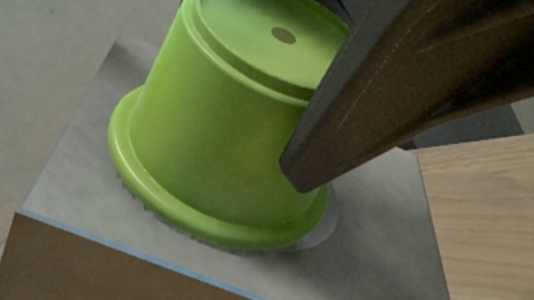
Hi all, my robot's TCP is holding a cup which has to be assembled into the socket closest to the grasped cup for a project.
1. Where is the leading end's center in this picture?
[220, 161]

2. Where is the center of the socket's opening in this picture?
[234, 166]

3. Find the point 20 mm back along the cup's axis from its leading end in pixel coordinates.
[255, 91]

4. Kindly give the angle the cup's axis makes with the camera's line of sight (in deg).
52.4

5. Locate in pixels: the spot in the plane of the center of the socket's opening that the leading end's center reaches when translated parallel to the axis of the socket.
[216, 169]

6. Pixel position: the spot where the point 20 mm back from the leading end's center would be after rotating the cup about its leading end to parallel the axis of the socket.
[256, 87]

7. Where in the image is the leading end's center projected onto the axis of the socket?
[238, 159]

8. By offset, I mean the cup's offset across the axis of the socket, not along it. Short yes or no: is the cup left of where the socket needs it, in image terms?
Yes

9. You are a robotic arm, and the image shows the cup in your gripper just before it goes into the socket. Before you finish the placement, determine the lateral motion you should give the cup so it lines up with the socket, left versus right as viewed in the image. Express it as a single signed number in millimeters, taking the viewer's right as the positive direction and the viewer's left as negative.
+3 mm

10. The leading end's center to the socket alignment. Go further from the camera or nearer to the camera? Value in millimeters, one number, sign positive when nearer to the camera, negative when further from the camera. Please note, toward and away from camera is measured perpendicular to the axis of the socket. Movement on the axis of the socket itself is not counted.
-4

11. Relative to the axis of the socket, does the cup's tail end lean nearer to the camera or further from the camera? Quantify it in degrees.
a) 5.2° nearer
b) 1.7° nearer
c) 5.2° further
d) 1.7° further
a

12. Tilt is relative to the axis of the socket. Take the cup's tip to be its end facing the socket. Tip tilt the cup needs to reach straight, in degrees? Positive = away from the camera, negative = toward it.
-5.2°
